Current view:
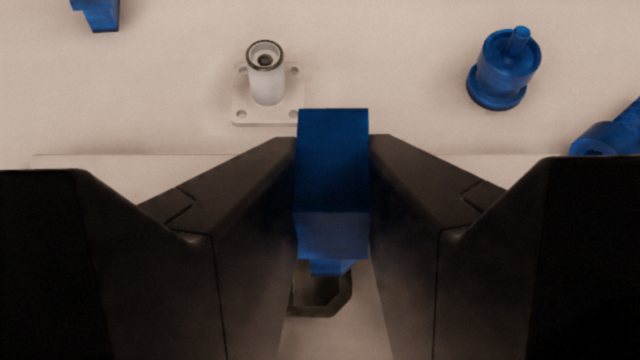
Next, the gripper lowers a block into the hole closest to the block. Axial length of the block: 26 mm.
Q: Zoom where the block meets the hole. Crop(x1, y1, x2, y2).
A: crop(180, 80, 450, 350)
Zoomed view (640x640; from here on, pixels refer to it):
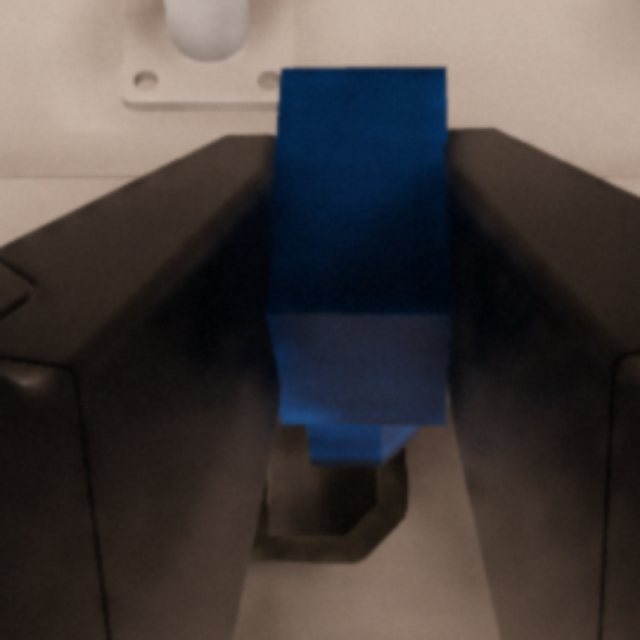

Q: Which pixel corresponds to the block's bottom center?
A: (369, 369)

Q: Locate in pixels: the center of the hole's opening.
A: (325, 429)

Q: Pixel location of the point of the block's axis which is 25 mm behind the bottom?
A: (359, 187)

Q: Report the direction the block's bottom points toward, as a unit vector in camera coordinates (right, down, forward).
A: [0.05, 0.57, 0.82]

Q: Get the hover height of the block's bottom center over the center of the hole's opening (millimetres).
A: 6.6 mm

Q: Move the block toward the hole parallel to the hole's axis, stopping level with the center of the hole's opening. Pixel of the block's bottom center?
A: (365, 395)

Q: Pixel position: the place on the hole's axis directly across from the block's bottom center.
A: (326, 404)

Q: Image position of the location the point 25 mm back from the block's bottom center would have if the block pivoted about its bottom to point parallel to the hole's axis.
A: (385, 241)

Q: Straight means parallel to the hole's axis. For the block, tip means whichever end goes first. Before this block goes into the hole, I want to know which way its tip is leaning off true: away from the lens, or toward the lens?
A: Toward the lens

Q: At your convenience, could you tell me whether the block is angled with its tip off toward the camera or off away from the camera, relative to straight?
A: Toward

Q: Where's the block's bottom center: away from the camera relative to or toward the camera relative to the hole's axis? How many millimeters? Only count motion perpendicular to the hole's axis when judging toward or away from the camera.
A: away, 3.3 mm

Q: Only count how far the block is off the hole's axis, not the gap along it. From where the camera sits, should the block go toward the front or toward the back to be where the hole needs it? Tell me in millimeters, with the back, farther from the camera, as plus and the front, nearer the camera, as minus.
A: -3.3 mm

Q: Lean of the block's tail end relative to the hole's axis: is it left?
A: yes

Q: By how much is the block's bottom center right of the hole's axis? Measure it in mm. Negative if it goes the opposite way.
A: 3.2

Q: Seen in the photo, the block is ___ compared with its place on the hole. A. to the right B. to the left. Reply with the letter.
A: A
